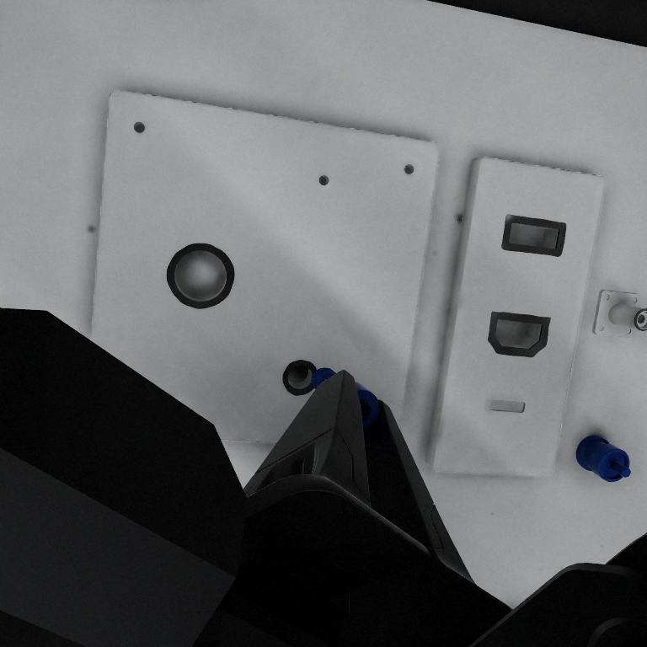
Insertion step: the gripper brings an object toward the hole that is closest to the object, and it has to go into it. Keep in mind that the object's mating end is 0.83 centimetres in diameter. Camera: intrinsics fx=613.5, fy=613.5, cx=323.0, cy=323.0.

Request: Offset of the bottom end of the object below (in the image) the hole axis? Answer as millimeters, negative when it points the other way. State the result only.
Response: -3.8

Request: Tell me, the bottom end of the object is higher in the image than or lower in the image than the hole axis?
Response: Higher

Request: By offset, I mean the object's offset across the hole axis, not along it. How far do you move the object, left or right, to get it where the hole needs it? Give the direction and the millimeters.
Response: 4.8 mm left

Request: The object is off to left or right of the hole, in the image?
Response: Right

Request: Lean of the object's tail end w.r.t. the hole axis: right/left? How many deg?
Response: Unclear from this view: somewhere between 17° left and 19° right. I'd look again from closer, or from another side.

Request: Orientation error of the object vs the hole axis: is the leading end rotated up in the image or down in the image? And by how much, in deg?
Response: Unclear from this view: probably between 10° up and 26° down. I'd look again from closer, or from another side.
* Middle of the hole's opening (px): [300, 377]
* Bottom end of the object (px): [323, 378]
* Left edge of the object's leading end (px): [310, 380]
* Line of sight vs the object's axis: 29°
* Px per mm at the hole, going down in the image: 2.8
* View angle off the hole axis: 16°
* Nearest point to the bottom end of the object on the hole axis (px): [308, 390]
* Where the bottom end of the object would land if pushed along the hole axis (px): [313, 366]
